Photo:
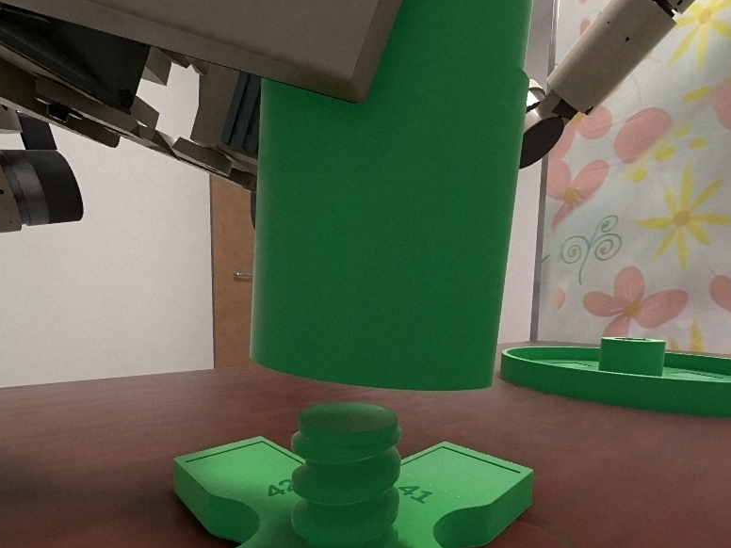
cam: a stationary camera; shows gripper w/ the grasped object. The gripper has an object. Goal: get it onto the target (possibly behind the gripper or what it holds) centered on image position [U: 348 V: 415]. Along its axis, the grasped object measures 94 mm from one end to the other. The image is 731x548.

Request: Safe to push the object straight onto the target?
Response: Not yet. Tilt the object's tail end 3° to the left, pivoting on its bottom. Shift the object 5.1 mm to the left and 14.0 mm further from the camera. Then guide it straight on.
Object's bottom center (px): [375, 359]
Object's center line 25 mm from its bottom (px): [388, 210]
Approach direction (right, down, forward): [-0.02, 0.99, 0.10]
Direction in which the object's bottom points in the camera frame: [-0.07, 0.99, 0.12]
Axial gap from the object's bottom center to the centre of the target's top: 14.1 mm
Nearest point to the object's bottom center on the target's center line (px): [349, 350]
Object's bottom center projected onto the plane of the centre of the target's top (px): [373, 439]
